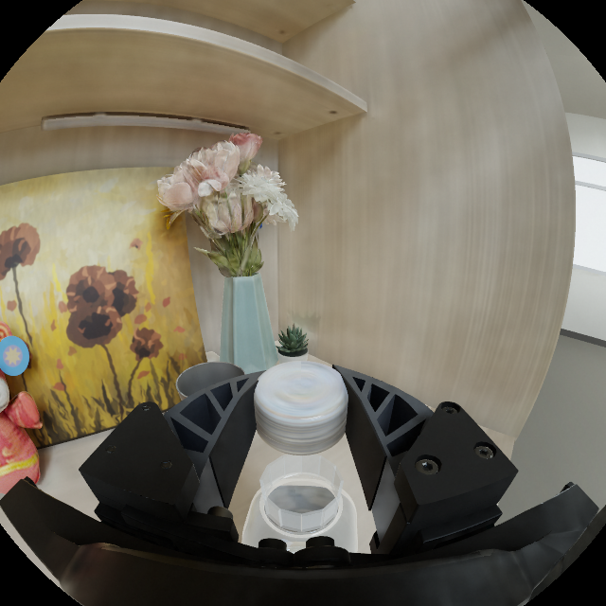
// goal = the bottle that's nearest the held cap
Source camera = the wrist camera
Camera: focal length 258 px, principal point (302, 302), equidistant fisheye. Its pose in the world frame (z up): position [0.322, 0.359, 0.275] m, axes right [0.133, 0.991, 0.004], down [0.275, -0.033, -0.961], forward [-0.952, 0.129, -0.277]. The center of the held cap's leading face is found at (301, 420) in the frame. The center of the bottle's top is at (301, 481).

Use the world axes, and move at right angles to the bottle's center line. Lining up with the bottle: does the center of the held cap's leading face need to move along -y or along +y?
-y
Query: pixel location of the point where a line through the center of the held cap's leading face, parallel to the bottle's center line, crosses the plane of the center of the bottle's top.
(301, 445)
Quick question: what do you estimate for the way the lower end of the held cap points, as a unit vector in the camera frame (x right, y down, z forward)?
[0.00, 0.94, 0.35]
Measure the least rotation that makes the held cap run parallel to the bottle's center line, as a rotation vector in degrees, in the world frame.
[-1, -5, 0]
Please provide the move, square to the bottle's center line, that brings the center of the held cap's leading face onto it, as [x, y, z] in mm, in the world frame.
[22.2, -2.8, 0.0]
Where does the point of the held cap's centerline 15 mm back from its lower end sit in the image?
(301, 395)
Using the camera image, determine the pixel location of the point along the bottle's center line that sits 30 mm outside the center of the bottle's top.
(301, 435)
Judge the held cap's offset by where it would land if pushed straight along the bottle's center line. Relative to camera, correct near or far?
Near
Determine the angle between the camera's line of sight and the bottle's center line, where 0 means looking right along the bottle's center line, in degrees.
34
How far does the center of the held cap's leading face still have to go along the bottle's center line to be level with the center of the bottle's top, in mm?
17.1 mm
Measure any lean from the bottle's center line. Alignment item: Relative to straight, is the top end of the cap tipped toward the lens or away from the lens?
The top end is tipped 5° toward the lens.
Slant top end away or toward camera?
away
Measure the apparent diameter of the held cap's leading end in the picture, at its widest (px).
92
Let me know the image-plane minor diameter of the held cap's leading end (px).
65
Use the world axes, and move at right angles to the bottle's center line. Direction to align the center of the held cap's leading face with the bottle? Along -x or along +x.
+x
